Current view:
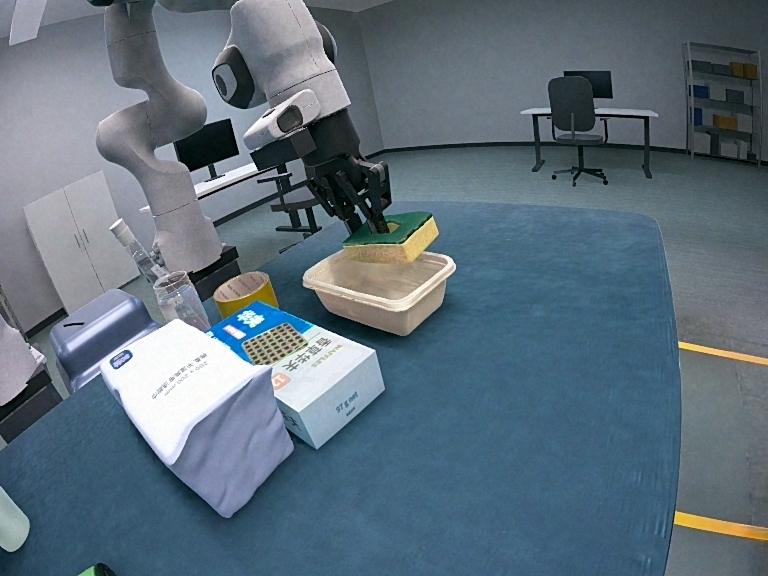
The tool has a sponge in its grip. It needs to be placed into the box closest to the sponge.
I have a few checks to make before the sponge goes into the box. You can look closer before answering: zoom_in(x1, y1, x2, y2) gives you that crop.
zoom_in(220, 120, 560, 460)
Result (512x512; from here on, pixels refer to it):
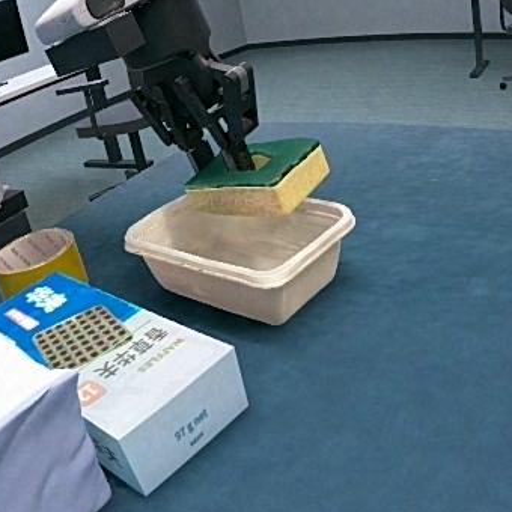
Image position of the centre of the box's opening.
(232, 223)
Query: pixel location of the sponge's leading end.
(258, 191)
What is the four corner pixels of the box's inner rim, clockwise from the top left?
(122, 236), (207, 187), (352, 210), (269, 276)
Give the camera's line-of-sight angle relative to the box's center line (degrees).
66
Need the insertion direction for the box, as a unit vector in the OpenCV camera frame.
[0.18, 0.87, 0.46]
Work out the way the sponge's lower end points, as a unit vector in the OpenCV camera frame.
[0.37, 0.78, 0.50]
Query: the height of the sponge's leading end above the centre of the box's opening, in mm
17
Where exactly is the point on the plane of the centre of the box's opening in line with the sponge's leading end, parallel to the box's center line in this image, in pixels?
(261, 209)
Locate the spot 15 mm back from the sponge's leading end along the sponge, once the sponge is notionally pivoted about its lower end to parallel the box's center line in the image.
(255, 175)
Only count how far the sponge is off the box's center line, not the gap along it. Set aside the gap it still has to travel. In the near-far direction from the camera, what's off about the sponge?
It's too far from the camera.
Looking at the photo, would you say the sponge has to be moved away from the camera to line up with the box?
No
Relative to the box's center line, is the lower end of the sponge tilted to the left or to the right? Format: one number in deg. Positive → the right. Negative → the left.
12
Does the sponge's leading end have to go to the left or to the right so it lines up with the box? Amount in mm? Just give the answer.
27 mm left
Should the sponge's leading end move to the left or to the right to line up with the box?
left
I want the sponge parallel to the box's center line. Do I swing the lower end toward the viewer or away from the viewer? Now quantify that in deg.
4 deg toward
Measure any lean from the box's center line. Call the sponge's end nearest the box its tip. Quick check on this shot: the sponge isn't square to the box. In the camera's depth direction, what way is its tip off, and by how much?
Away from the camera, 4°
